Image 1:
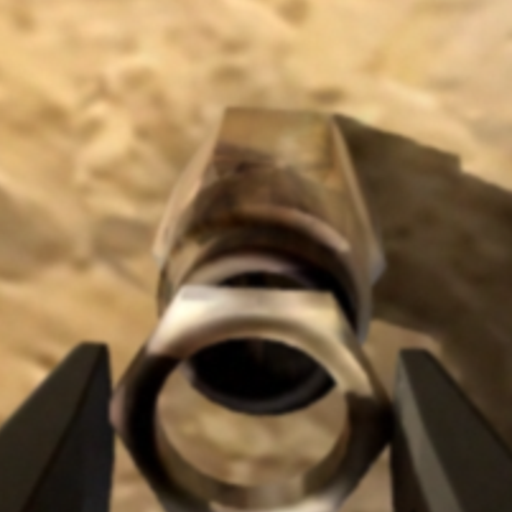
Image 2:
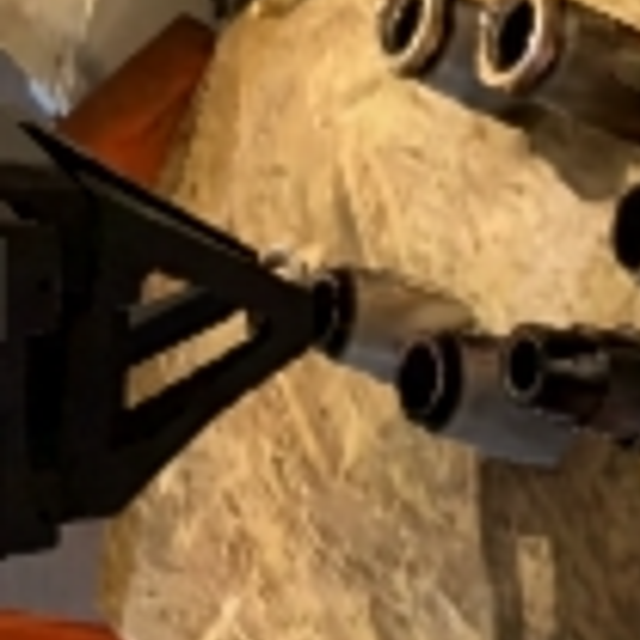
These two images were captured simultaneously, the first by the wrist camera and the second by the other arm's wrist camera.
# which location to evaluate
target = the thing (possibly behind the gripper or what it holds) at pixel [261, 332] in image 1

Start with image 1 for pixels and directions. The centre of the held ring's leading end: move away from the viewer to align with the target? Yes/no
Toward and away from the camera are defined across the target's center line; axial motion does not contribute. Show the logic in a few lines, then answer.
Image 1: leading end at (252,403), target at (261,332)
Image 2: leading end at (282,304), target at (320,308)
Let g be the gap along the axis, d the offset away from image 1's camera, and s the offset to the right in image 1
s ≈ -0.3 mm
In image 1 it looks 7.1 mm out along the axis: 0.47 g + 0.88 d = 7.1
In image 2 it looks 10.2 mm out along the axis: 0.84 g + 0.15 d - 0.52 s = 10.2
Solving: g = 11.6 mm, d = 1.9 mm
Answer: no
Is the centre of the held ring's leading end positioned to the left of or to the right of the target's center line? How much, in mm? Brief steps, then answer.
Leading end at (252,403), target at (261,332)
Gap along the axis ≈ 11.6 mm
Pushed straight on, it lands at (257,347)
Its miss has a component of 2.4 px to the left
Scale that way ≈ 9.02 px/mm
Offset = 2.4 / 9.02 = 0.3 mm
Answer: left, 0.3 mm
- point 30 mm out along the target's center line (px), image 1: (245,501)
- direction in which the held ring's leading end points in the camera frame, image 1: [0.05, -0.26, 0.97]
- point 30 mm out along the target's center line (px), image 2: (228,281)
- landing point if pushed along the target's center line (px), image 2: (318,314)
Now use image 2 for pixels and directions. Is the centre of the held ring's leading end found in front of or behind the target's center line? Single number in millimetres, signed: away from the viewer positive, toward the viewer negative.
0.8
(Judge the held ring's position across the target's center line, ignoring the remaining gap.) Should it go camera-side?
Yes.
